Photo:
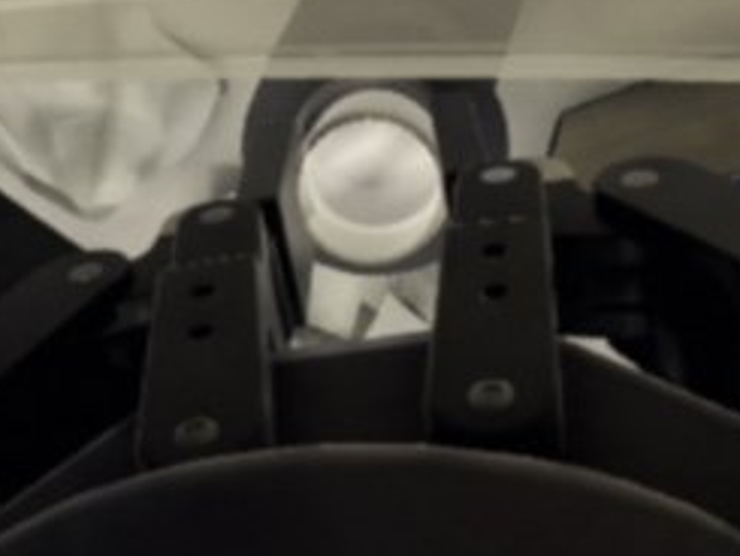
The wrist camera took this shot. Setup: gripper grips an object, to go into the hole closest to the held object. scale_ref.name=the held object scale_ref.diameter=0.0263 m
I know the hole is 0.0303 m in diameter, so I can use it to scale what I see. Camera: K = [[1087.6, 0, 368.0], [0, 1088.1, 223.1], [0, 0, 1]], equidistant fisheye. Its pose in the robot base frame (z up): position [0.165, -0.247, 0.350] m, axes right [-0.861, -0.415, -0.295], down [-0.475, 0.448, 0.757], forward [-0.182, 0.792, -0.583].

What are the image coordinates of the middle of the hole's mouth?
(375, 153)
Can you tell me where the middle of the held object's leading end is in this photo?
(375, 159)
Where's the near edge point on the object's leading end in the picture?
(374, 89)
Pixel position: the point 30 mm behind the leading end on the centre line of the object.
(371, 181)
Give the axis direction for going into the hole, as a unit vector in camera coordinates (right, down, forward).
[0.00, -0.36, 0.93]
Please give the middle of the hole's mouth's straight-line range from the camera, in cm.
21.2 cm
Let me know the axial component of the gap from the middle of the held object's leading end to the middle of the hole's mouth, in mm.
4.6 mm
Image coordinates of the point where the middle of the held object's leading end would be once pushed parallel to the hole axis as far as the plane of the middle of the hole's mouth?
(375, 152)
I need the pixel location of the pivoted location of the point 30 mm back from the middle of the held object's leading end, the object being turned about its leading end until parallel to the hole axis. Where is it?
(377, 213)
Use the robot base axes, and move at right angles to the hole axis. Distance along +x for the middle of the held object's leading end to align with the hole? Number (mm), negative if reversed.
-0.1
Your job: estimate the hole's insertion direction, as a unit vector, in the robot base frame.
[0.00, 0.58, -0.81]
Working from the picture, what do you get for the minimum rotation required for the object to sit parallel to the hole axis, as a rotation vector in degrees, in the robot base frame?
[-8, -6, -4]
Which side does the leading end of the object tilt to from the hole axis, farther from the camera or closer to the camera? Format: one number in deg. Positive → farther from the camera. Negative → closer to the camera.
10
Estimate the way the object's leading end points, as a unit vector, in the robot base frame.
[-0.12, 0.68, -0.72]
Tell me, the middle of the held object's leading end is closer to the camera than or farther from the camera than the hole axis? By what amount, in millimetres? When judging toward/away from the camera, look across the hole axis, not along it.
closer, 0.3 mm
